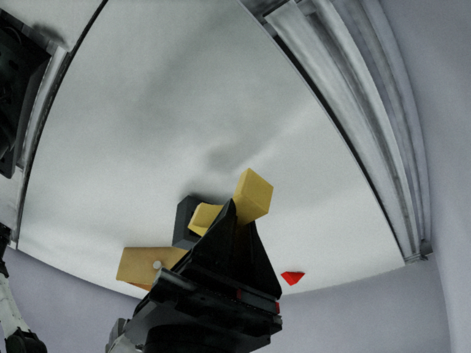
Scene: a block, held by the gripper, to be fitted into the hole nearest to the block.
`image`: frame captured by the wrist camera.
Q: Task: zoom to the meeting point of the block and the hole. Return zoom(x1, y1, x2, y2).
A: zoom(110, 130, 270, 290)
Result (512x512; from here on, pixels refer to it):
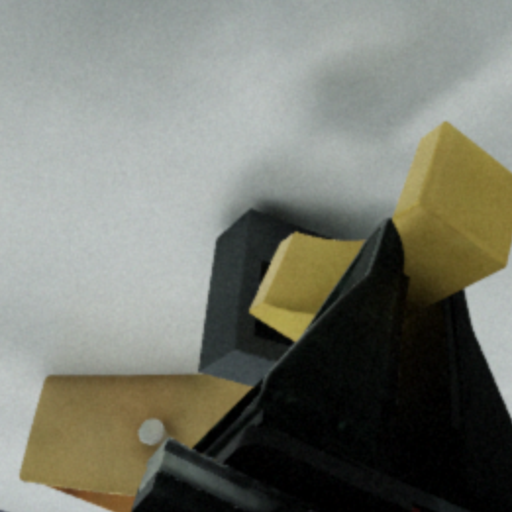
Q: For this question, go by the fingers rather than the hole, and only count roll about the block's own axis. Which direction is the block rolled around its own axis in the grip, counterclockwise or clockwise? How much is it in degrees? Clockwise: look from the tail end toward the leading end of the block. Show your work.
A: Across its leading end, its midline runs from (263, 276) to (334, 322)
Square in the fingers, that would run from (263, 277) to (335, 321)
So it's rolled about 2° clockwise
=> clockwise, 2 degrees
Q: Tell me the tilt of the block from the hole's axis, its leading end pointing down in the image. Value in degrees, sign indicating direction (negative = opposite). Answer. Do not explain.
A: -1
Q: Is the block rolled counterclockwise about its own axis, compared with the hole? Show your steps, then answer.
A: Across its leading end, its midline runs from (263, 276) to (334, 322)
Matched to the hole, that would run from (260, 287) to (336, 311)
So it's rolled about 17° clockwise
=> no
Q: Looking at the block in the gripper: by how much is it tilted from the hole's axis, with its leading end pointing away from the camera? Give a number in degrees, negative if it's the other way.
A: 2
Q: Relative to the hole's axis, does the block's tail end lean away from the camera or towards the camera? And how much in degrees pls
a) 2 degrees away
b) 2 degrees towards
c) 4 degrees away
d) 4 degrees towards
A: b
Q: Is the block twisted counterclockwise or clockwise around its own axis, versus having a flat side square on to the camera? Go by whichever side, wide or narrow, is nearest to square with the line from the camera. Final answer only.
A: counterclockwise
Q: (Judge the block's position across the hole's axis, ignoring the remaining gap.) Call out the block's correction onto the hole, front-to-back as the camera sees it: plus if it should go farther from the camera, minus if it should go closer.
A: +15.8 mm
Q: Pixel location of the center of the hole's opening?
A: (293, 308)
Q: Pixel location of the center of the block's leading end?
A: (299, 300)
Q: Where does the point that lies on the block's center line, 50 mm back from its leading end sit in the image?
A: (405, 235)
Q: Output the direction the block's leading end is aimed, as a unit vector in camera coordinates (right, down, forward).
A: [-0.59, 0.44, 0.67]
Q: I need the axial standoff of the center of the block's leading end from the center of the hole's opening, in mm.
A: 25.8 mm
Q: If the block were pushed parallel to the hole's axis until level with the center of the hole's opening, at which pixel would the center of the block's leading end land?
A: (257, 327)
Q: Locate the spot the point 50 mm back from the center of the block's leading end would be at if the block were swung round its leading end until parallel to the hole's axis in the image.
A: (407, 229)
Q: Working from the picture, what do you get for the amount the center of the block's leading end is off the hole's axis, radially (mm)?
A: 15.9 mm
